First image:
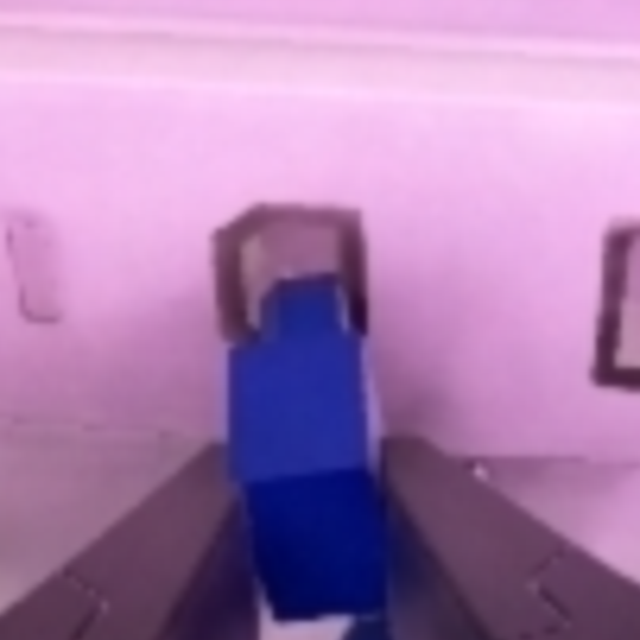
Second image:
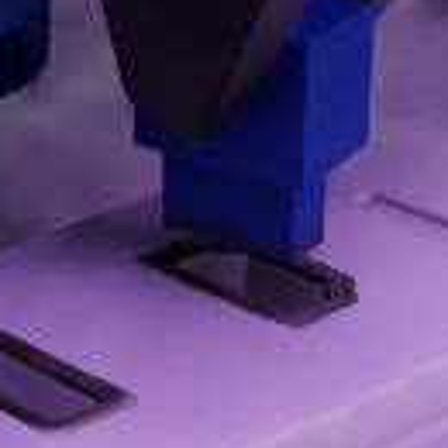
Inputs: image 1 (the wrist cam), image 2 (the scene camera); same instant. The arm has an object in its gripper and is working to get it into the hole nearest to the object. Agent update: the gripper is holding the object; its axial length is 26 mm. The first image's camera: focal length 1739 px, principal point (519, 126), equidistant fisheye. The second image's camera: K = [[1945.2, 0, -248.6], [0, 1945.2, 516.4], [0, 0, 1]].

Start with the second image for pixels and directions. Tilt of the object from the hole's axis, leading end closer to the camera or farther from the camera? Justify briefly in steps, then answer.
If it were straight, the object would be seen about 67° from end-on
It's seen about 60° from end-on
Its back end leans 67 - 60 = 7° closer to the camera, so its leading end points farther from the camera
Answer: farther
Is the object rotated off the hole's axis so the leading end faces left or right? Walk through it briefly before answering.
Leading end at (247, 228)
10 mm back along its center line: (248, 146)
If it were straight, that would be at (257, 141)
The difference has a component of 8.1 px left
At about 9.68 px/mm, that's 8.1 / 9.68 = 0.8 mm
Its back end leans asin(0.8 / 10) = 5° that way, so its leading end points right
Answer: right
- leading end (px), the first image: (311, 337)
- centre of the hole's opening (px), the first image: (290, 291)
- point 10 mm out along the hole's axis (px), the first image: (277, 363)
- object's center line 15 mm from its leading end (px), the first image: (316, 452)
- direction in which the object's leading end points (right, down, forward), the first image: [-0.12, -0.62, 0.78]
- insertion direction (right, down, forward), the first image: [0.03, -0.63, 0.78]
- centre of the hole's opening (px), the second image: (256, 274)
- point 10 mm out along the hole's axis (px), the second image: (266, 190)
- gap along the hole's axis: 6.4 mm
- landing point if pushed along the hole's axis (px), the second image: (241, 282)
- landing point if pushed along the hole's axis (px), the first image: (318, 291)
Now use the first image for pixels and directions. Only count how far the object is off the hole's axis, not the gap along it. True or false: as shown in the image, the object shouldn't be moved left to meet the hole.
False
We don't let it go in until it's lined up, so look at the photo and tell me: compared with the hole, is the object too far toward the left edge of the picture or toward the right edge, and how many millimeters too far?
Toward the right edge, 2.8 mm
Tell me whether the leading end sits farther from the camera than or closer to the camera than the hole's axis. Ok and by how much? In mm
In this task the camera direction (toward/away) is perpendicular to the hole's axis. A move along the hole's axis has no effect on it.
0.7 mm closer
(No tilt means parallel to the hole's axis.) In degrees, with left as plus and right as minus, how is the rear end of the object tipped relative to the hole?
-8°
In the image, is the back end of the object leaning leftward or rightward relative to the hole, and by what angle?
Rightward, 8°
